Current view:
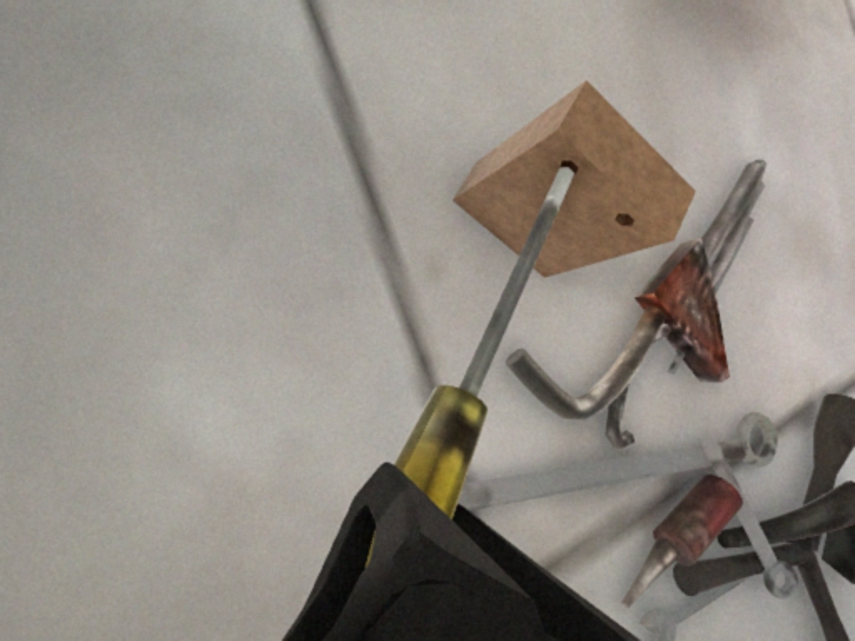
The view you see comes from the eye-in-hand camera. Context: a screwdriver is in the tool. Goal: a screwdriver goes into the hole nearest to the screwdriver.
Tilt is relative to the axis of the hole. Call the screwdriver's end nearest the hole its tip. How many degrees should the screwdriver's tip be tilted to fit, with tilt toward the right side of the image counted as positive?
4°

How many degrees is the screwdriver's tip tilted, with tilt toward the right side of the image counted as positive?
-4°

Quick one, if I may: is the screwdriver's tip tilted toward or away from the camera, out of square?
Away

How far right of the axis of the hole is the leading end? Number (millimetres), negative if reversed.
0

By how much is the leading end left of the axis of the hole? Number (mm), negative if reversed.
0
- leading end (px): (565, 173)
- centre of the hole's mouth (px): (568, 167)
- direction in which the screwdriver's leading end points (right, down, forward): [0.40, -0.78, 0.47]
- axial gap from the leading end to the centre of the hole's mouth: 3 mm
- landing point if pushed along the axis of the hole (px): (569, 167)
